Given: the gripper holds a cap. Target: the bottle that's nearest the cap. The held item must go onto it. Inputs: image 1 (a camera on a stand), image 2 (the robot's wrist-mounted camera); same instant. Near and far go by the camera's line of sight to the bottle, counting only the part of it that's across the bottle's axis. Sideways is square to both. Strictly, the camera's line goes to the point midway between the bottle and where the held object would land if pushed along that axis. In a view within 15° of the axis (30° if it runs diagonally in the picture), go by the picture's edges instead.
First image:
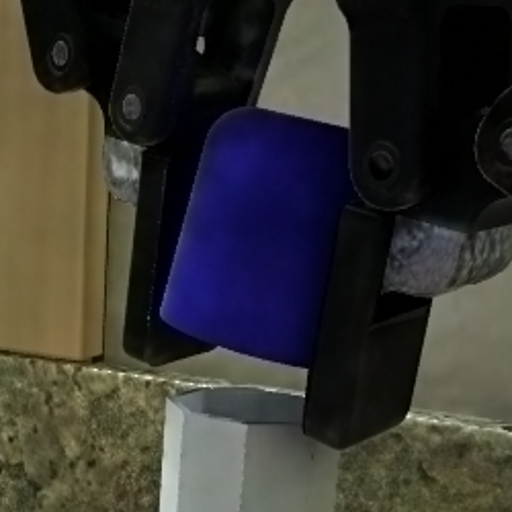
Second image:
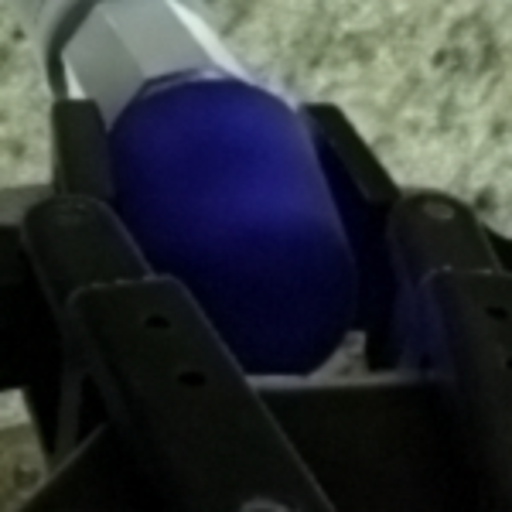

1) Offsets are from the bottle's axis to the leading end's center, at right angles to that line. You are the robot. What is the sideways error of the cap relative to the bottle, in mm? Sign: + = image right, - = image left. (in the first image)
+1 mm
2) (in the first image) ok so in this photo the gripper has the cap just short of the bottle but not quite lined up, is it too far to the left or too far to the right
too far to the right
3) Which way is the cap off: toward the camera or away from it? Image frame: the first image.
Toward the camera, 2 mm.
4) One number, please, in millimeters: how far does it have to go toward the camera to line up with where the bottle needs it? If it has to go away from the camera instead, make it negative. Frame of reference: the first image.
-2 mm
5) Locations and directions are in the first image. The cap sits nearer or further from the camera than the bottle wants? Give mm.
Nearer, 2 mm.
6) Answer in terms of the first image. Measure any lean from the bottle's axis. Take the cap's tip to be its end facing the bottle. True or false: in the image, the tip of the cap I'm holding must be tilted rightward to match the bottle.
True
